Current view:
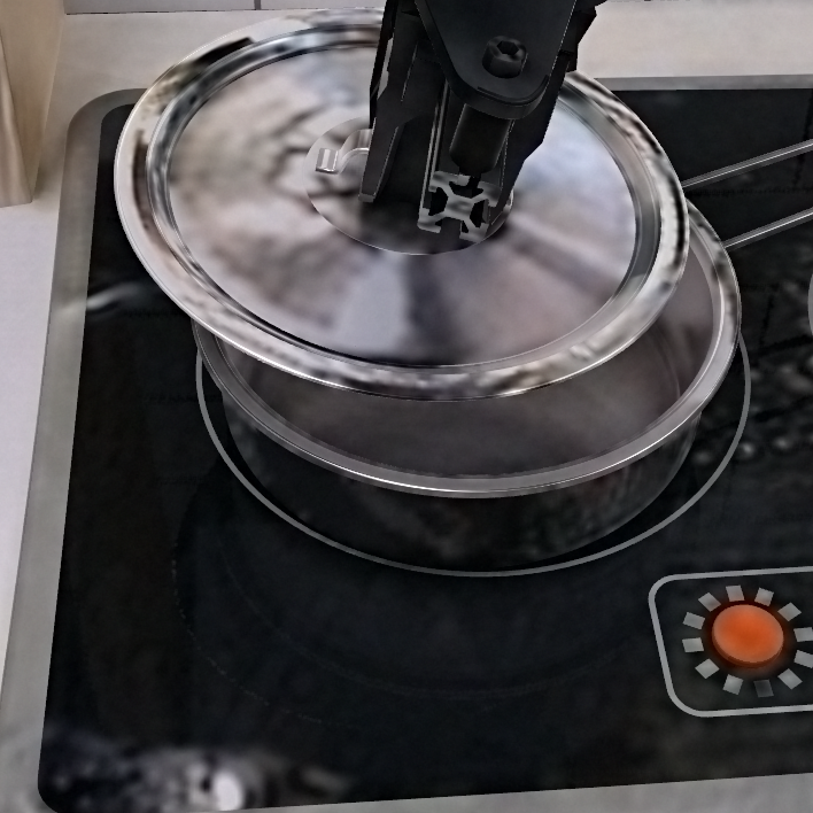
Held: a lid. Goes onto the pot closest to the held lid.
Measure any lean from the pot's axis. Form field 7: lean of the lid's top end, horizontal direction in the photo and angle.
Right, 7°
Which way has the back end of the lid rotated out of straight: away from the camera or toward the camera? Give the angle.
Toward the camera, 2°
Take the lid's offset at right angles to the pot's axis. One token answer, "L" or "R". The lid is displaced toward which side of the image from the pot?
L
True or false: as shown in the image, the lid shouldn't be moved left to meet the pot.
True
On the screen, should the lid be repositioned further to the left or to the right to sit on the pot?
It should be repositioned further to the right.
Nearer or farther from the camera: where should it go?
nearer
